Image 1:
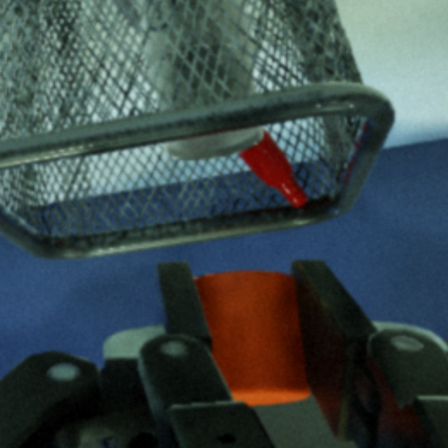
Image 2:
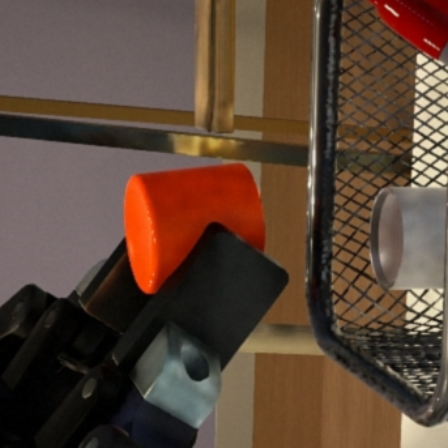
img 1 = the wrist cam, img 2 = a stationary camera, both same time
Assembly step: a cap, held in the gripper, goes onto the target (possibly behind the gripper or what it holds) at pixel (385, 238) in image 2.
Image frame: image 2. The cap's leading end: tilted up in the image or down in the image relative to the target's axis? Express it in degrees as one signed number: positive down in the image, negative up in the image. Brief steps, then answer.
Leading end at (246, 222)
20 mm back along its center line: (160, 231)
If it were straight, that would be at (159, 222)
The difference has a component of 9.2 px down in the image
At about 4.5 px/mm, that's 9.2 / 4.5 = 2.0 mm
Its tail end leans asin(2.0 / 20) = 6° that way, so its leading end points up in the image
Final answer: -6

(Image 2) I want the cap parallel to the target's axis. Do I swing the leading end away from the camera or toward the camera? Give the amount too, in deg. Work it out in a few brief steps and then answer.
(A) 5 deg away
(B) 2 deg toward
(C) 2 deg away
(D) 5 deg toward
If it were straight, the cap would be seen about 75° from end-on
It's seen about 73° from end-on
Its tail end leans 75 - 73 = 2° toward the camera, so its leading end points away from the camera
Final answer: B
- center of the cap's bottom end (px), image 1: (235, 285)
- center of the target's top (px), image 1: (213, 143)
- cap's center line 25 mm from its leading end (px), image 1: (247, 399)
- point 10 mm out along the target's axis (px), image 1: (219, 184)
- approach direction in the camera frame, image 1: [-0.10, -0.95, 0.29]
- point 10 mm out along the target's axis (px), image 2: (344, 238)
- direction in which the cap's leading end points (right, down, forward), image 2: [0.95, -0.10, 0.28]
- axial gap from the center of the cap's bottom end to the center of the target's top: 33.3 mm
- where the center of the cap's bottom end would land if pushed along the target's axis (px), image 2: (386, 221)
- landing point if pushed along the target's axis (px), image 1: (214, 148)

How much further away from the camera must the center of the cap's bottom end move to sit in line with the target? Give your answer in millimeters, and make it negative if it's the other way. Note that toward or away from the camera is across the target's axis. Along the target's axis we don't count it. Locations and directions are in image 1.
-3.8

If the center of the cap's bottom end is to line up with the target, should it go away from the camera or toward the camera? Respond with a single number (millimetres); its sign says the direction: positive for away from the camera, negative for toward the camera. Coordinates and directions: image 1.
-3.8
